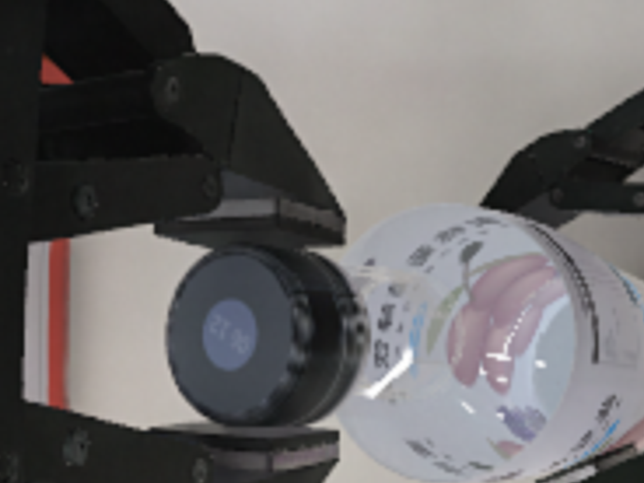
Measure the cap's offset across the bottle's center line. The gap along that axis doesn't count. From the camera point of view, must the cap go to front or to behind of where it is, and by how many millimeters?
To front, 4.4 mm
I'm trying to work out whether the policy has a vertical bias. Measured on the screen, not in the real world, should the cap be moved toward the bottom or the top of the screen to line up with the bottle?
Top
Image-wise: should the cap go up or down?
Up
